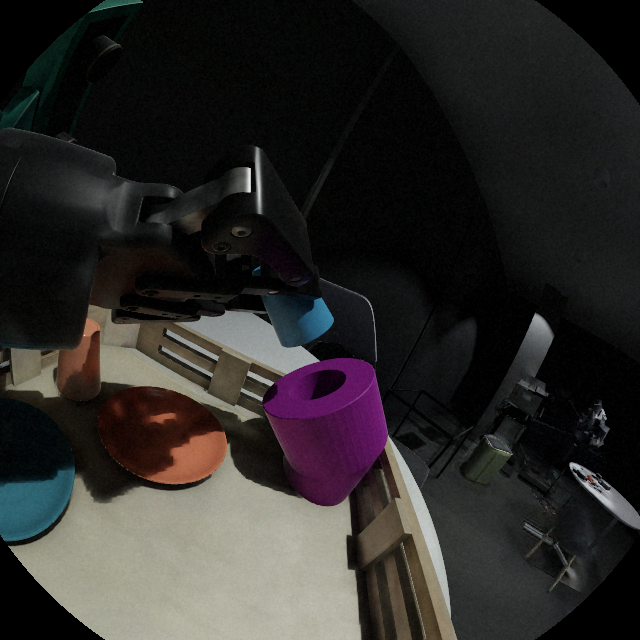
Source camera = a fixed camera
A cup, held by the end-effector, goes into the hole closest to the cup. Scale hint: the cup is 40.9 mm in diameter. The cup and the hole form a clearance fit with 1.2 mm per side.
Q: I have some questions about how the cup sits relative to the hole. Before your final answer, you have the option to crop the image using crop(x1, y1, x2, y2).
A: crop(230, 270, 400, 440)
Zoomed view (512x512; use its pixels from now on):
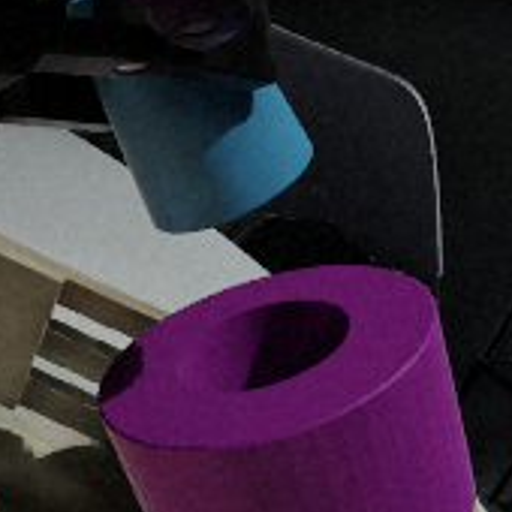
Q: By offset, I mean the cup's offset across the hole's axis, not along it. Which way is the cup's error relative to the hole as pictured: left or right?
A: Right
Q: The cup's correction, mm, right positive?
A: -4.6 mm
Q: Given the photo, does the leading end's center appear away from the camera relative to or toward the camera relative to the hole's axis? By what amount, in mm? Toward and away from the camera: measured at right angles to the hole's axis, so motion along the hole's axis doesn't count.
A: 4.0 mm away
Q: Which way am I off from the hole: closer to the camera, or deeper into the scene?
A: Deeper into the scene.
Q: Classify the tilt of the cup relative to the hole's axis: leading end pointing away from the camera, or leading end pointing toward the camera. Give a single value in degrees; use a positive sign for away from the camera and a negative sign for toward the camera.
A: 6
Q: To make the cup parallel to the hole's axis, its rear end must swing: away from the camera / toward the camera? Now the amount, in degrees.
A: 6° away
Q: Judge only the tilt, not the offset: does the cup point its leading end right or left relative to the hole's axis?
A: right
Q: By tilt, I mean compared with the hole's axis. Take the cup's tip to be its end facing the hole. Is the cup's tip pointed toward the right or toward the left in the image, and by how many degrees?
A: Toward the right, 9°
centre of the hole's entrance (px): [262, 342]
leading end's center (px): [231, 183]
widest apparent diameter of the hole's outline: 179 px
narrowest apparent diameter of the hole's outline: 79 px
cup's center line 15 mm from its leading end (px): [203, 127]
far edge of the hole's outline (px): [252, 308]
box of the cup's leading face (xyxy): [153, 137, 313, 235]
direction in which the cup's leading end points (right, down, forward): [0.41, 0.85, 0.34]
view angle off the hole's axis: 64°
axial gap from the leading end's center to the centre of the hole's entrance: 39.1 mm
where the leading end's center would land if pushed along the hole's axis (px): [278, 330]
